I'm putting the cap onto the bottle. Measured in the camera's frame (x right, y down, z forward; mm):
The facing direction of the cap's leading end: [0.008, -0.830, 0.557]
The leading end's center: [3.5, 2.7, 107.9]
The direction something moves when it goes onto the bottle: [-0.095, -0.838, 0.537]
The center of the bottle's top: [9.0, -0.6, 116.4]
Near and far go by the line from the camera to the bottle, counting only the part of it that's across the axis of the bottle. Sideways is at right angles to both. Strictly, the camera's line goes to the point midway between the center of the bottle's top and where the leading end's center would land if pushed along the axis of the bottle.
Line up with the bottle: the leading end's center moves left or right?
right
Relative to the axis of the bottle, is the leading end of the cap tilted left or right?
right
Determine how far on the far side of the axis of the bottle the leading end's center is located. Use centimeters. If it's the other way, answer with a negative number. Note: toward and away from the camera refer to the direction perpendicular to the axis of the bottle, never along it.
-0.62
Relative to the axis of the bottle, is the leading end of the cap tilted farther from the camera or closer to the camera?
farther
